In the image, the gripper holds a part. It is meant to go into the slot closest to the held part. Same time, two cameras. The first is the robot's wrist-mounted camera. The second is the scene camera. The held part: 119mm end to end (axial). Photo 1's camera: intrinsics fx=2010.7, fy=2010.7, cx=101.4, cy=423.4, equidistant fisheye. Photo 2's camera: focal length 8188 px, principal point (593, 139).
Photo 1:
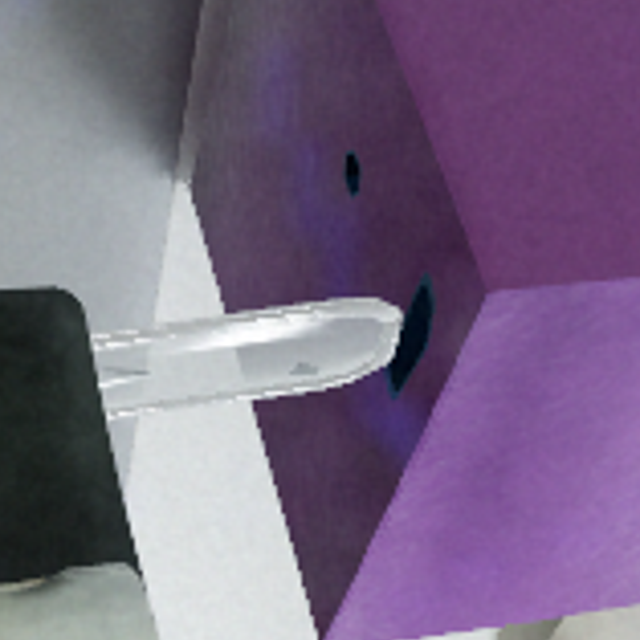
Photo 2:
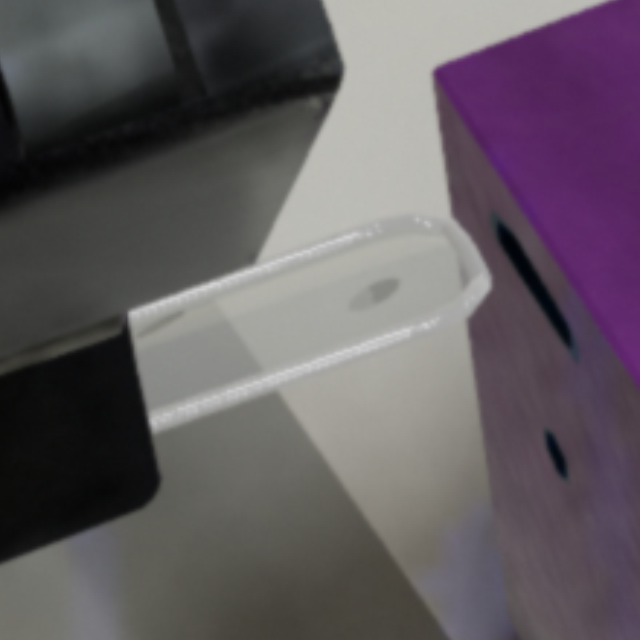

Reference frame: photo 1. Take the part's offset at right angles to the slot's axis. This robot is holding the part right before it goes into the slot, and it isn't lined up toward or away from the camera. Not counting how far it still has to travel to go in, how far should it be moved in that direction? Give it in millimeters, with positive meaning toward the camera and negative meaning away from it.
-3.6 mm
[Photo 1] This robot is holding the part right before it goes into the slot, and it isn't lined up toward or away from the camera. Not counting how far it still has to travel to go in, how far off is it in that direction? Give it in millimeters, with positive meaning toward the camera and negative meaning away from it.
+3.6 mm
